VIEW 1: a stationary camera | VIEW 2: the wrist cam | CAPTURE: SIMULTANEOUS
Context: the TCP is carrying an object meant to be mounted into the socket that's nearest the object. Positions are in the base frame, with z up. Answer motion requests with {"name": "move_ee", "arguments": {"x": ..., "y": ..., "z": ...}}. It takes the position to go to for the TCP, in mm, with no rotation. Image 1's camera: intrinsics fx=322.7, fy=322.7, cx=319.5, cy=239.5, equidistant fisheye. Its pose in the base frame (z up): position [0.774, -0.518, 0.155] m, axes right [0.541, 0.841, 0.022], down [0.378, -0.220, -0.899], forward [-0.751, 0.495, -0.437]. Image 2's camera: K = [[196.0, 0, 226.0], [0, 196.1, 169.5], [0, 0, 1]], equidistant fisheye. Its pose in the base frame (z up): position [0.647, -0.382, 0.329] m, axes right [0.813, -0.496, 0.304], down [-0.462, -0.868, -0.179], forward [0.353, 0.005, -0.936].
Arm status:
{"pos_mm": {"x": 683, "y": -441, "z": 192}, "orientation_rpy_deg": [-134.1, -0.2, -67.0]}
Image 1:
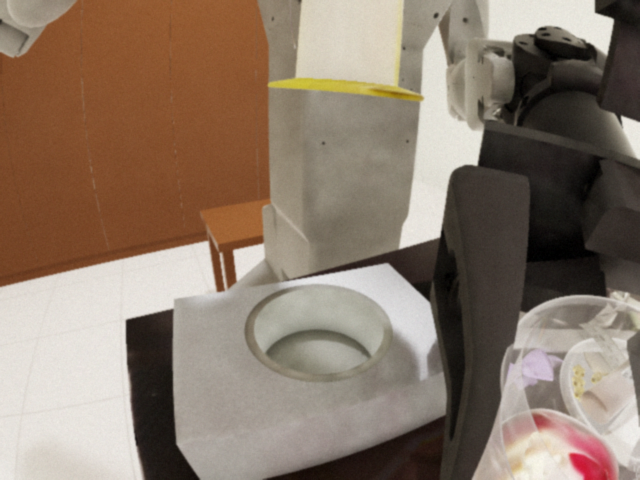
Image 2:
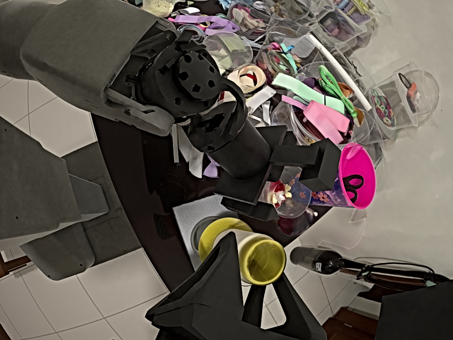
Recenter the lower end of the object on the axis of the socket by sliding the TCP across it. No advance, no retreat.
{"name": "move_ee", "arguments": {"x": 688, "y": -453, "z": 192}}
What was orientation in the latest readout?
[-134.1, -0.2, -67.0]
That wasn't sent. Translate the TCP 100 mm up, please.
{"name": "move_ee", "arguments": {"x": 683, "y": -441, "z": 292}}
